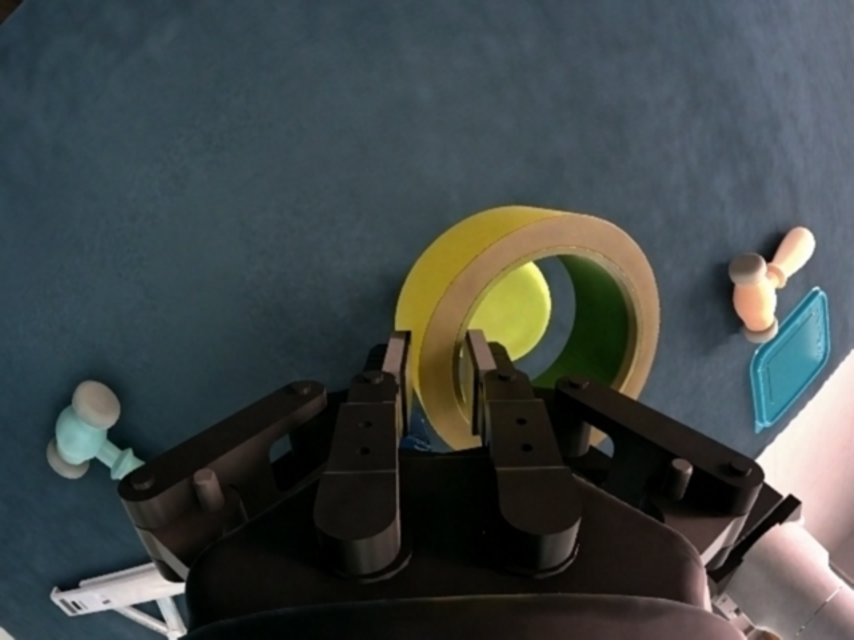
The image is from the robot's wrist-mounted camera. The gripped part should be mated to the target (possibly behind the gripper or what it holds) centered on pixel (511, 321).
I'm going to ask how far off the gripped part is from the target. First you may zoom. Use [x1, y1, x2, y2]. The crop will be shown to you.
[340, 150, 670, 480]
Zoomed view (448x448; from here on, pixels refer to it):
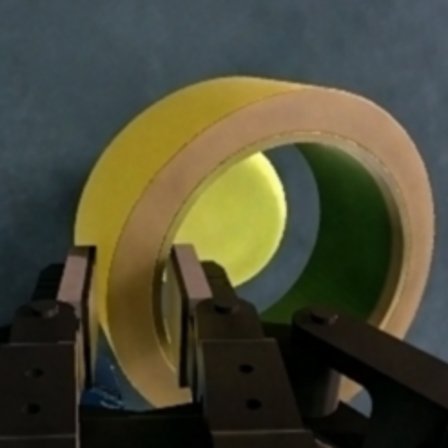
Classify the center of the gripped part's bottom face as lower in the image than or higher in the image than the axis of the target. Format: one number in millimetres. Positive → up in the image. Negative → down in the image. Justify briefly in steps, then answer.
Leading end at (225, 227), target at (233, 232)
Gap along the axis ≈ 3.5 mm
Pushed straight on, it lands at (222, 224)
Its miss has a component of 8.8 px up in the image
Scale that way ≈ 2.75 px/mm
Offset = 8.8 / 2.75 = 3.2 mm
=> 3.2
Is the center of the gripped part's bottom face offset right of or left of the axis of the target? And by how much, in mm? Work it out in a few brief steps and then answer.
Leading end at (225, 227), target at (233, 232)
Gap along the axis ≈ 3.5 mm
Pushed straight on, it lands at (222, 224)
Its miss has a component of 11.5 px left
Scale that way ≈ 2.66 px/mm
Offset = 11.5 / 2.66 = 4.3 mm
=> left, 4.3 mm
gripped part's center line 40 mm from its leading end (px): (279, 267)
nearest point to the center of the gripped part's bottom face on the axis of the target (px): (236, 235)
